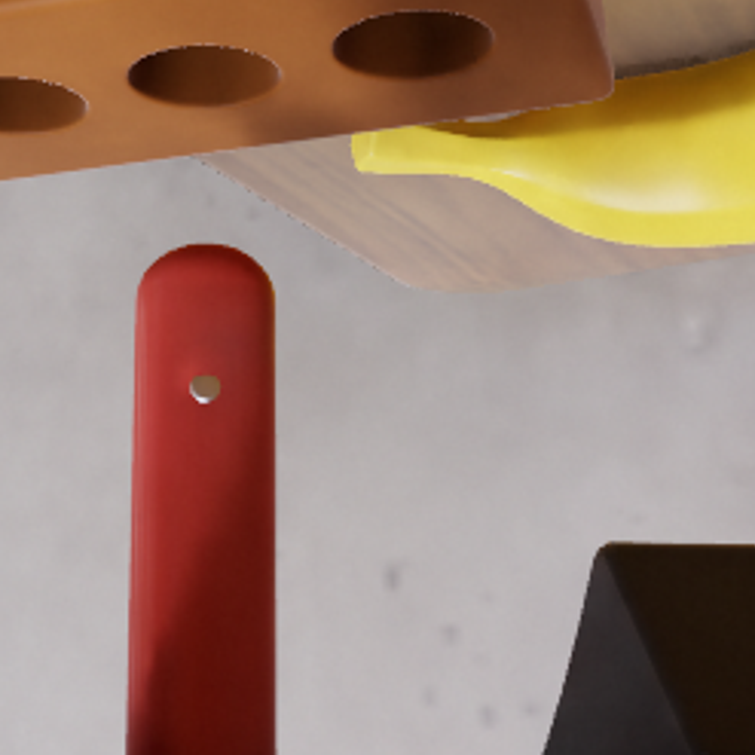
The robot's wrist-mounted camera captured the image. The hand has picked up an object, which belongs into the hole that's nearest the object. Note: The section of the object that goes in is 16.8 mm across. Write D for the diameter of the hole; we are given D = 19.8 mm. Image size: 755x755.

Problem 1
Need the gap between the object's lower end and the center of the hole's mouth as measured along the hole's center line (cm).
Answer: 2.31 cm
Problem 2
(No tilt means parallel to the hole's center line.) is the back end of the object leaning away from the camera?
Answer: no
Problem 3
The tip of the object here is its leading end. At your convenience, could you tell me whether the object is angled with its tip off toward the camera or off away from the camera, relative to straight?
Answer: Away
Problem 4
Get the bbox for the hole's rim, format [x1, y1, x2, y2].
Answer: [128, 46, 280, 107]
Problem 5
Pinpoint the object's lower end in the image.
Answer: (206, 253)
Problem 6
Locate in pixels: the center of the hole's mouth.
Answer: (204, 78)
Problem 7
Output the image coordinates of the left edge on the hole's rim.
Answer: (127, 79)
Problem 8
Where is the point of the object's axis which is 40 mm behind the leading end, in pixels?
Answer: (202, 616)
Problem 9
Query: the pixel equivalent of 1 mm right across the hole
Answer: 7.6
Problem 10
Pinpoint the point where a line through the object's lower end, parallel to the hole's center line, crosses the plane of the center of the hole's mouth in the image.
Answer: (204, 78)
